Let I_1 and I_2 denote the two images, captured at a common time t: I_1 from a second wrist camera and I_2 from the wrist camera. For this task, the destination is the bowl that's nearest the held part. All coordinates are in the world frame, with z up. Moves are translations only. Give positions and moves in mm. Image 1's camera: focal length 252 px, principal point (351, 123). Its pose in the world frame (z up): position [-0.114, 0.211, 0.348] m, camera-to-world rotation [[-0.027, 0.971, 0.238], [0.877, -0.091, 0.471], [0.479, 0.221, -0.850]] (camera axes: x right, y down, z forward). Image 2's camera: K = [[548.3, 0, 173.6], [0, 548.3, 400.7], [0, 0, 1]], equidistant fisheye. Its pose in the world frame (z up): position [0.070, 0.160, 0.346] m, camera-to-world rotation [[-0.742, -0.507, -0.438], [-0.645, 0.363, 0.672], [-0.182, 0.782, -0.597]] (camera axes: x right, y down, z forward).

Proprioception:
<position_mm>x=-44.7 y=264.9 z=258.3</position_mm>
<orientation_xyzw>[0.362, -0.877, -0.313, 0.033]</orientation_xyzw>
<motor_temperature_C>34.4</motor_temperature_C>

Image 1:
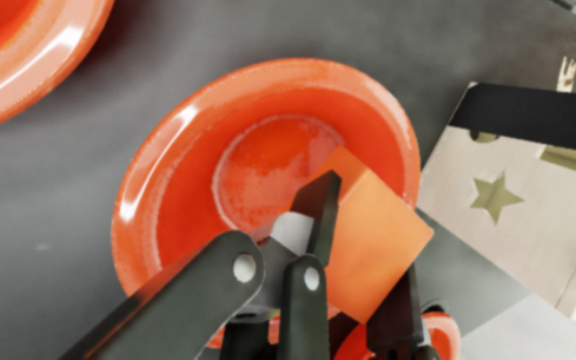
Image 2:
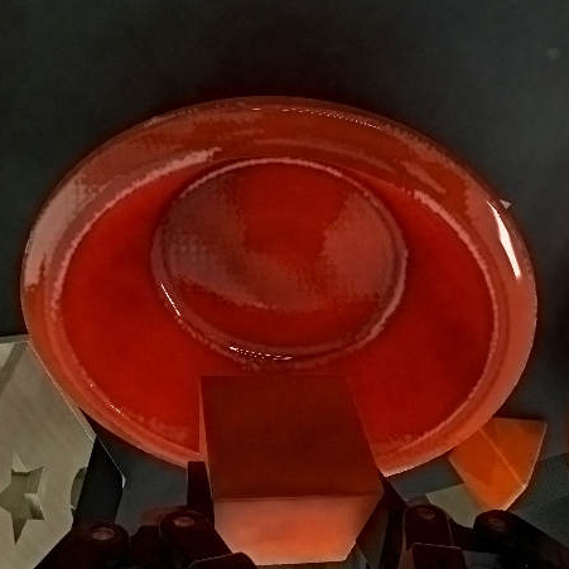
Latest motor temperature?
34.4 C

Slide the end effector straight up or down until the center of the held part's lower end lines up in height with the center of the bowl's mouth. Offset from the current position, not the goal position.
x=0.0 y=0.0 z=-13.2
